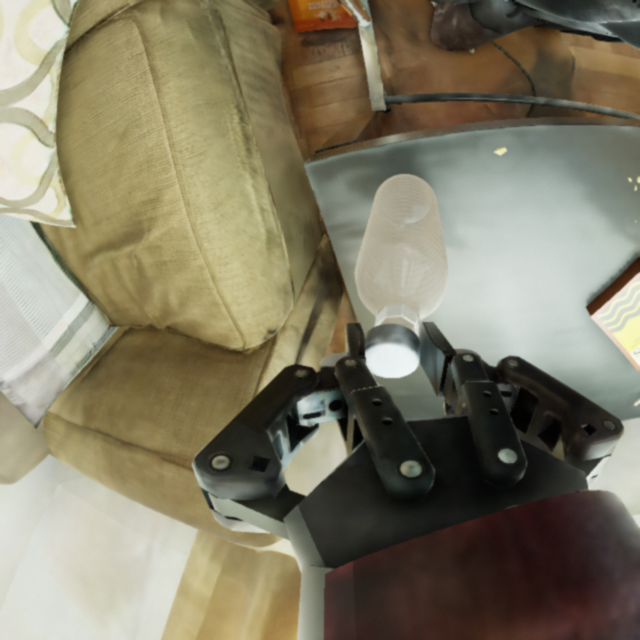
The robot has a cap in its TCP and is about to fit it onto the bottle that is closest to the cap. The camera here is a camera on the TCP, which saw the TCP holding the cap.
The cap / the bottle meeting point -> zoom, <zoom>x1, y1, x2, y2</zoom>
<zoom>340, 280, 440, 380</zoom>
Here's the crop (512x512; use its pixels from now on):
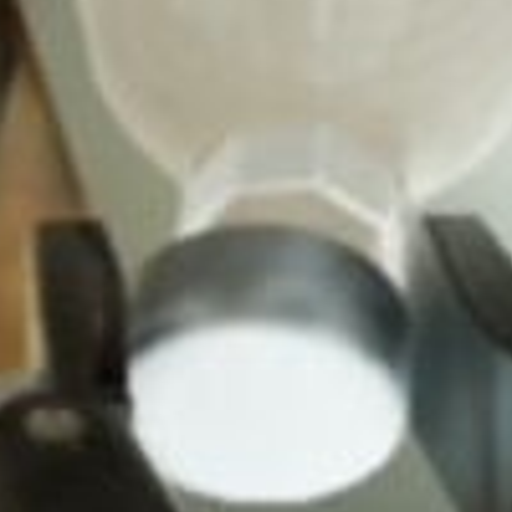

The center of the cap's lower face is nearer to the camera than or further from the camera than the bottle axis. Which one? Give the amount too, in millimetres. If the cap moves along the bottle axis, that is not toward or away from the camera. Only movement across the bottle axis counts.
0.1 mm further

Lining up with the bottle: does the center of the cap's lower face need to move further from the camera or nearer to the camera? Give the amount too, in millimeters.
0.1 mm nearer

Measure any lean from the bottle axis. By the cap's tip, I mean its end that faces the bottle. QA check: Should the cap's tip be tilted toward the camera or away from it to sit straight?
The tip should be tilted 4° away from the camera.
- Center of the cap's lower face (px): [264, 322]
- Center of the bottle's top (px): [289, 263]
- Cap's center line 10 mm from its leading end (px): [256, 398]
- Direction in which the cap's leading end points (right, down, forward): [0.21, -0.71, 0.68]
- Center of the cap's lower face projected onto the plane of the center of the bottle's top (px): [270, 263]
